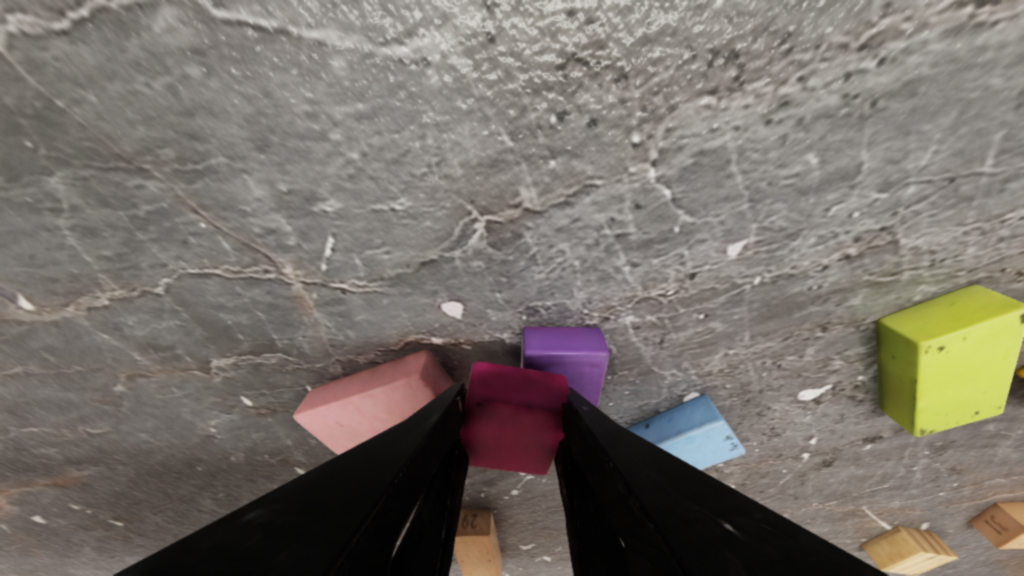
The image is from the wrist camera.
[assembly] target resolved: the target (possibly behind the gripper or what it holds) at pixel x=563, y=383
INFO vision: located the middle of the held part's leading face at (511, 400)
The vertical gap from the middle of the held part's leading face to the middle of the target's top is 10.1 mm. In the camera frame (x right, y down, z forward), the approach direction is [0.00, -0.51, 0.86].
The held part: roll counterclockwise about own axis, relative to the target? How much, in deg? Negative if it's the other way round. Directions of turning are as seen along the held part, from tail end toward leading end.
-10.9
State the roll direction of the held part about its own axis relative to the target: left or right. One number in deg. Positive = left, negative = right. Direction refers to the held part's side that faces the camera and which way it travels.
-10.9
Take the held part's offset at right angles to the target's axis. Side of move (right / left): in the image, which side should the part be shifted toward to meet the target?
Right
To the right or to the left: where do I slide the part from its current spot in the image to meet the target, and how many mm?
To the right, 18.7 mm
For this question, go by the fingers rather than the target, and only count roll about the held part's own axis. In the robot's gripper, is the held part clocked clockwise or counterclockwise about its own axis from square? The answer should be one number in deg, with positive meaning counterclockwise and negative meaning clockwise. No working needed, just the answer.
-12.1
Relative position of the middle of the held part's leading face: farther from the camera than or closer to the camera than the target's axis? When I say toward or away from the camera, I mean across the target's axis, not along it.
closer
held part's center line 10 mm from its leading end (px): (510, 425)
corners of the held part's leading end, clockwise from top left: (473, 358), (567, 374), (543, 435), (460, 423)
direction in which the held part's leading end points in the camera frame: [0.00, -0.48, 0.88]
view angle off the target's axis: 48.1°
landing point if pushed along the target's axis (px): (511, 377)
